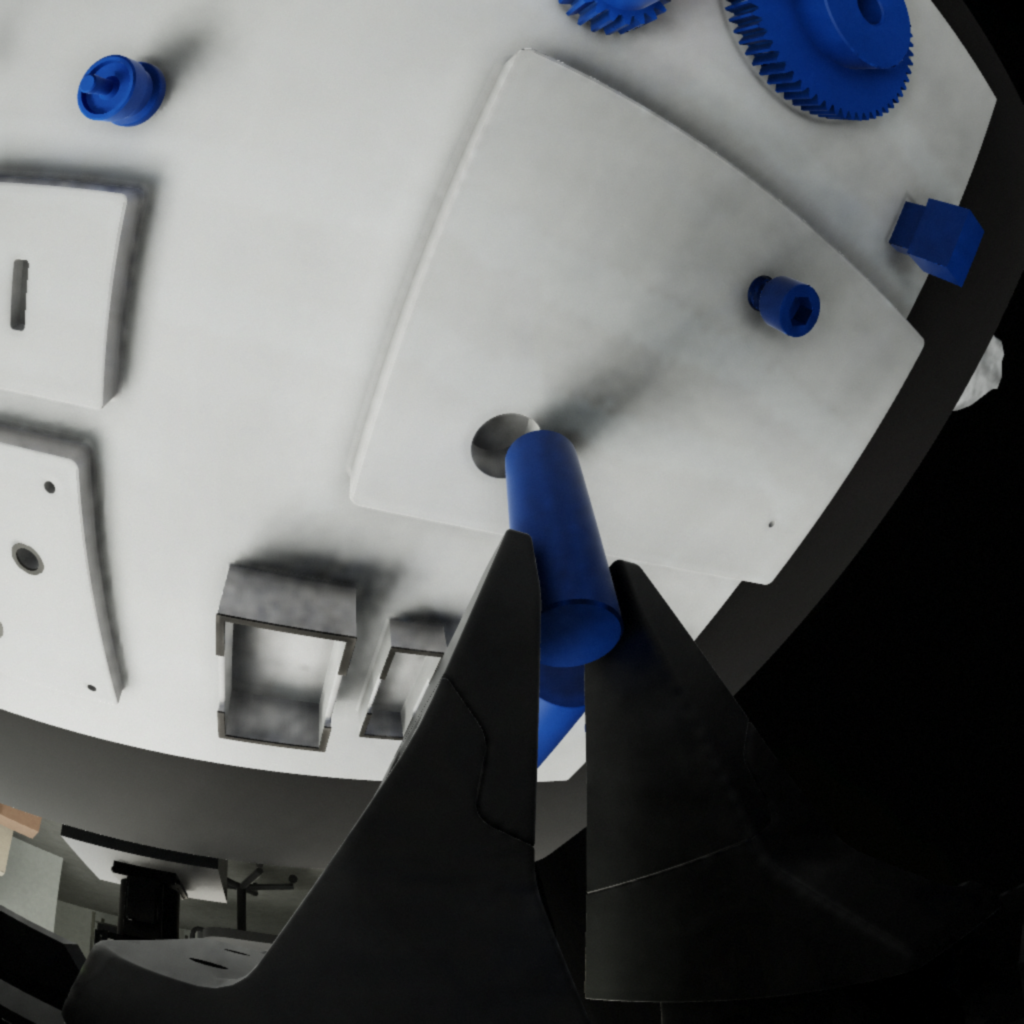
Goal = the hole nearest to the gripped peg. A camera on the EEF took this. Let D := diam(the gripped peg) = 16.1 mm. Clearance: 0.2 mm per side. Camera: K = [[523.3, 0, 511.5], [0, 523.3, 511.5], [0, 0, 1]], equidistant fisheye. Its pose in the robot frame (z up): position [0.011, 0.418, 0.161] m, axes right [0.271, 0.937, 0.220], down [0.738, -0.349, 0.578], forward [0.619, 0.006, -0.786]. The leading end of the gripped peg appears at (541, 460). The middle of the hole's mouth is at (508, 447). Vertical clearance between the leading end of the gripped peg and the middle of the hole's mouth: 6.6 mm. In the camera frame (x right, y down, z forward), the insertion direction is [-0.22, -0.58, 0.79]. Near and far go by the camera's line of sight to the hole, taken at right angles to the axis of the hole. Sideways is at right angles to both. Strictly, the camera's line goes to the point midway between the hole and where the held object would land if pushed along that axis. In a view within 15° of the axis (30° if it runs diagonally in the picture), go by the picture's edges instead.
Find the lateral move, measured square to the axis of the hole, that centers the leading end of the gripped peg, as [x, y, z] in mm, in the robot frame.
[-2.3, -5.7, 0.0]
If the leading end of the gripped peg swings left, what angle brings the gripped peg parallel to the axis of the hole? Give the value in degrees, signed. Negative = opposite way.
10
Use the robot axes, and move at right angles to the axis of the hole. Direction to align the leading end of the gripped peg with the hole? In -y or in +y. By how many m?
0.006 m -y
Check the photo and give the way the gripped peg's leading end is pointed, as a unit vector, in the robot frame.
[0.03, 0.17, -0.98]
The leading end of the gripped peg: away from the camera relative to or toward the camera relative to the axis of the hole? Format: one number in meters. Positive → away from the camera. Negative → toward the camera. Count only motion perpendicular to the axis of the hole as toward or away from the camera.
0.003
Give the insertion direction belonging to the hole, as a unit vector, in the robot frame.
[0.00, 0.00, -1.00]
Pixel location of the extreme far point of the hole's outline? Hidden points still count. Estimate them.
(521, 474)
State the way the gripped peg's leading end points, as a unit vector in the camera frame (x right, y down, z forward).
[-0.05, -0.61, 0.79]
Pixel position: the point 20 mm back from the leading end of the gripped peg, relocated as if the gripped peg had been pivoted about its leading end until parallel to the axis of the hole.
(568, 513)
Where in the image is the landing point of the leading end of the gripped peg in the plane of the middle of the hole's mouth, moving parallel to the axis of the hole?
(533, 446)
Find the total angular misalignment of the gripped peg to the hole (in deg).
10
